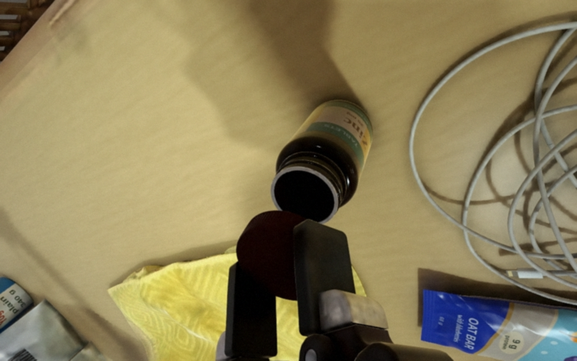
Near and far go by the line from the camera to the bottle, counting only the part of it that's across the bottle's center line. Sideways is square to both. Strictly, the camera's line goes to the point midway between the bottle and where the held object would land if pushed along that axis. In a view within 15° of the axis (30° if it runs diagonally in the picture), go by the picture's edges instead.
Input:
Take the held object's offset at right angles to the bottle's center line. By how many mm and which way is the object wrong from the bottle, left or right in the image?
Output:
5 mm right
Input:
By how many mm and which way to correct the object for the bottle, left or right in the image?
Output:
5 mm left
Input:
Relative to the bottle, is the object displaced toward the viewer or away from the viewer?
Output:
Away from the viewer
